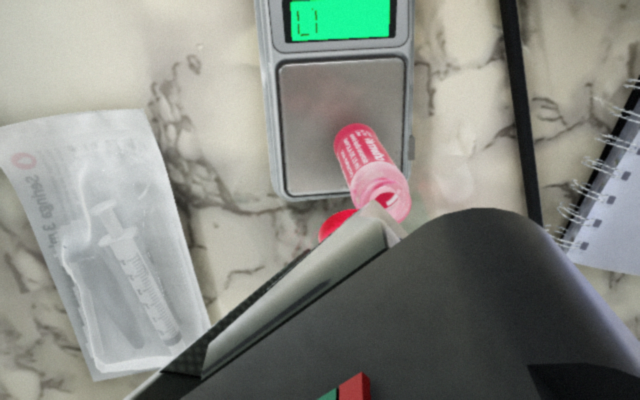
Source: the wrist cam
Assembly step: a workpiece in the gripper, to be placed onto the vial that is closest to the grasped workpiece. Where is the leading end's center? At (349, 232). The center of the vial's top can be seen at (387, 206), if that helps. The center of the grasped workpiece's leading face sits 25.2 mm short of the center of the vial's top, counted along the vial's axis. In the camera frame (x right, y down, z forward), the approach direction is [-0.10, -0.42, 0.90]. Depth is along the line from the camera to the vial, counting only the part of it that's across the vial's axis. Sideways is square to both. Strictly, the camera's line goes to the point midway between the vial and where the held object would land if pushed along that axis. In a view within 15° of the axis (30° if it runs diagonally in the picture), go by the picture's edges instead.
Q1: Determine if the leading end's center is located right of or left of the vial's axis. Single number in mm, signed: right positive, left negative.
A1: -13

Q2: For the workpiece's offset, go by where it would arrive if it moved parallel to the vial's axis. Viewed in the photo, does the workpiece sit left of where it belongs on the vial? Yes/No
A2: Yes

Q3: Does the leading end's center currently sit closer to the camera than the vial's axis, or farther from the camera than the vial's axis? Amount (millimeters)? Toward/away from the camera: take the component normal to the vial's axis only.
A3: closer, 11 mm

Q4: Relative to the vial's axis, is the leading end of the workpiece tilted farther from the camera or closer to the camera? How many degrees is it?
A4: closer, 13 degrees

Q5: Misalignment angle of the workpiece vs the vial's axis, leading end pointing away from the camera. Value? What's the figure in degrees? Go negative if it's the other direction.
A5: -13
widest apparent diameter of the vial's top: 51 px
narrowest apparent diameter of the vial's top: 44 px
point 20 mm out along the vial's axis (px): (403, 238)
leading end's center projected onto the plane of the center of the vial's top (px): (336, 192)
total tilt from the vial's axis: 14 degrees
